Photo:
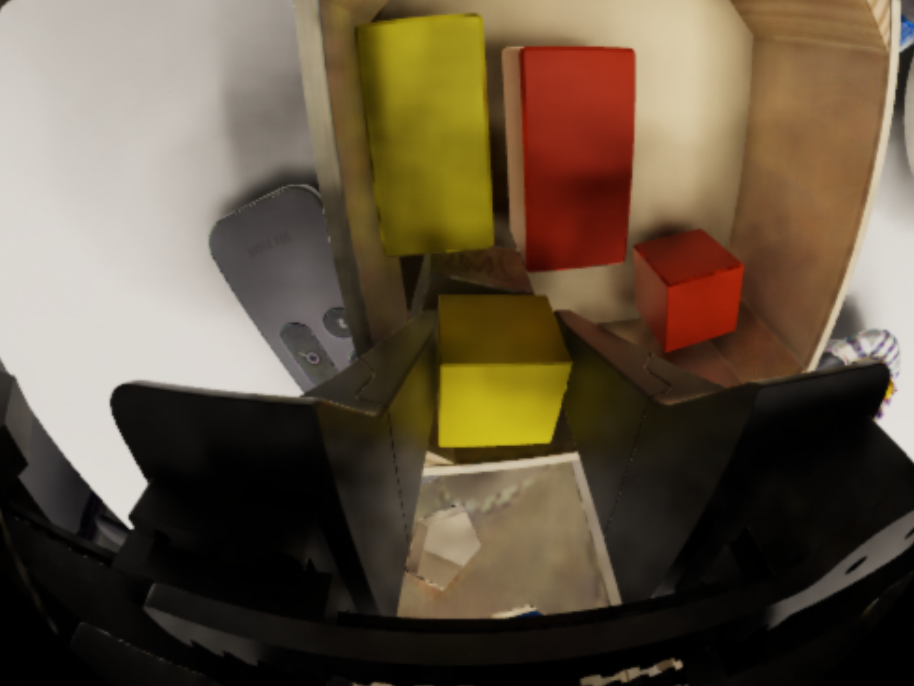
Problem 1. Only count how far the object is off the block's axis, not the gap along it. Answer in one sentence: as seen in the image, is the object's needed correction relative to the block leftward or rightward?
Its needed correction is leftward.
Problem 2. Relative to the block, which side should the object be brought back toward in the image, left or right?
Left
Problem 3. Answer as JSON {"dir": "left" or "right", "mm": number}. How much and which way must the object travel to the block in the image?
{"dir": "left", "mm": 5.0}
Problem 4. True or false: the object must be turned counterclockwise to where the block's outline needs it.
False
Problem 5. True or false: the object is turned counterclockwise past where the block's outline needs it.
True
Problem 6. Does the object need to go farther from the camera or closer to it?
Closer to the camera, by 3.4 mm.
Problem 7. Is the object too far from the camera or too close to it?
Too far from the camera, by 3.4 mm.
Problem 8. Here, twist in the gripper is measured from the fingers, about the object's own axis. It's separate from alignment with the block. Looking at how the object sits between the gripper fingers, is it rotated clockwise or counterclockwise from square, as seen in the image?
Clockwise
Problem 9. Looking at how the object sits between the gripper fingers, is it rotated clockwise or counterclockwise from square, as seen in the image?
Clockwise
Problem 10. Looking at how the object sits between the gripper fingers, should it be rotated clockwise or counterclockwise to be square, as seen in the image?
Counterclockwise
